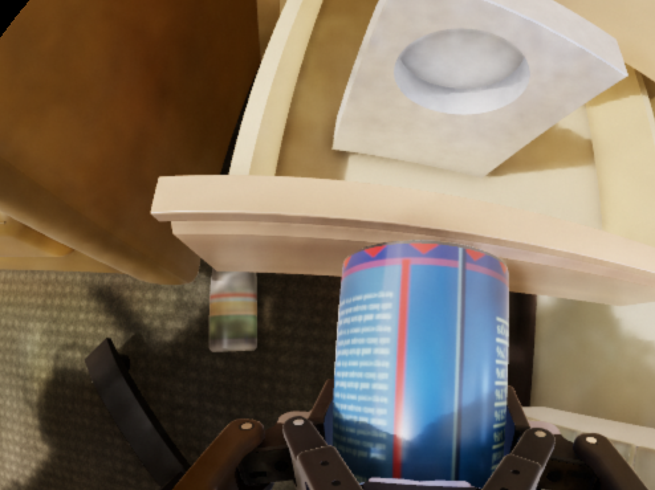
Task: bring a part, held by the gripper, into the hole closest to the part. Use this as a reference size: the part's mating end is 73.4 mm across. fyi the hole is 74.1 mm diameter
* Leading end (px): (425, 269)
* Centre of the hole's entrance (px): (461, 76)
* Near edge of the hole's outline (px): (465, 28)
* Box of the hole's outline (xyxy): [394, 28, 529, 114]
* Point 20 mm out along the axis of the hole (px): (462, 102)
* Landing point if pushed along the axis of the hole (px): (432, 77)
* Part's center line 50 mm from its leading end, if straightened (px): (422, 382)
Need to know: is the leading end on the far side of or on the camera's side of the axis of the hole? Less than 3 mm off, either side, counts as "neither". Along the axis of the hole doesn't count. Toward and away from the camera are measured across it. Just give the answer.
neither
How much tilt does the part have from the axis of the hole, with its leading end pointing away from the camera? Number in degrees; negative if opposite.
5
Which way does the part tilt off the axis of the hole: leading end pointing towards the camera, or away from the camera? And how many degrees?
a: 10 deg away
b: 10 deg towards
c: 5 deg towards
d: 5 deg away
d
